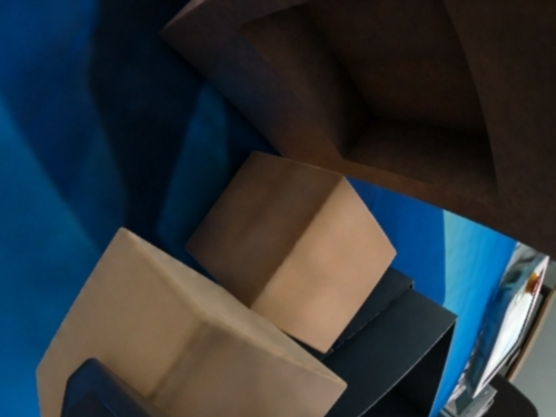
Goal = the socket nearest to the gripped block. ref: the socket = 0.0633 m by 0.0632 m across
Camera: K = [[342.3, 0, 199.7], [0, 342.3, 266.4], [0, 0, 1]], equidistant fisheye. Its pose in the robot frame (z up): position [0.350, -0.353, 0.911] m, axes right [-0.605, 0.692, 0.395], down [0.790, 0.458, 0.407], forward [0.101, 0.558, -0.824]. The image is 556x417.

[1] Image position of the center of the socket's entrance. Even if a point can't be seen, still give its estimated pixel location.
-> [372, 102]

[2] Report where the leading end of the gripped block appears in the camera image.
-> [232, 304]

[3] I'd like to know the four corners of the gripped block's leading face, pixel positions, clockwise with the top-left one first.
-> [120, 225], [241, 299], [349, 385], [207, 316]

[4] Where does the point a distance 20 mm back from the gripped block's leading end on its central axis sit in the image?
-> [192, 359]

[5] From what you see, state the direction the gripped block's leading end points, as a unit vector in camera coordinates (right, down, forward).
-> [0.56, -0.83, -0.06]

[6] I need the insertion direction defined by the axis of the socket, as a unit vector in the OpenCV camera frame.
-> [0.60, -0.79, -0.10]

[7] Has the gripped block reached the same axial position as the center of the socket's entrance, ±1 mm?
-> no

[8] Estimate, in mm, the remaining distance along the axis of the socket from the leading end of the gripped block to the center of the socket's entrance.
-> 65 mm

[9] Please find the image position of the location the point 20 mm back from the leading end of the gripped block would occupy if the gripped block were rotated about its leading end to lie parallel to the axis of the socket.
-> [189, 356]

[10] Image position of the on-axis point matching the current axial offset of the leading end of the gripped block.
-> [220, 306]

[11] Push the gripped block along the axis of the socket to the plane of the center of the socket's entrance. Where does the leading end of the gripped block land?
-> [361, 130]

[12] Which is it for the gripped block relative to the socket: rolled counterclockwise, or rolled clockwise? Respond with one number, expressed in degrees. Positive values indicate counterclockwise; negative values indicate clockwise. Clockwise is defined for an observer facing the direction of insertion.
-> -0.7

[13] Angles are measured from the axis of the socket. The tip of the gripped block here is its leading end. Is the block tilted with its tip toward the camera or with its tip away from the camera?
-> It's tilted 2.1° with its tip away from the camera.

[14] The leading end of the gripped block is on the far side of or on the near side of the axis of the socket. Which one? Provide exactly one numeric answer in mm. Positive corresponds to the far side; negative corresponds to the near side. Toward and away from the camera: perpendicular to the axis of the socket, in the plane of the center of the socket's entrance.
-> 17

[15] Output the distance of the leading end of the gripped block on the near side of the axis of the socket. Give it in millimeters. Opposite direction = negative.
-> -17

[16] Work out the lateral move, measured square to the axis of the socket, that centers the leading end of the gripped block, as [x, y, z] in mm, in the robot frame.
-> [0.0, -12.5, 11.3]

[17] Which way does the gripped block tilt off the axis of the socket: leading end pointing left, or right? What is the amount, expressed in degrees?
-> 3.6° left

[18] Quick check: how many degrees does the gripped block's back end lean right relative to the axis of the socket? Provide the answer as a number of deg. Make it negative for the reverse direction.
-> 3.6

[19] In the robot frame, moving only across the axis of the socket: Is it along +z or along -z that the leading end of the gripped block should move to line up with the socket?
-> +z

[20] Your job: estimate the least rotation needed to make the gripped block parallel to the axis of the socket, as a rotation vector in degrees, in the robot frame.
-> [0, 4, -1]

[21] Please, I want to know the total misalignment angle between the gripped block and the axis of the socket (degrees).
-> 4.2
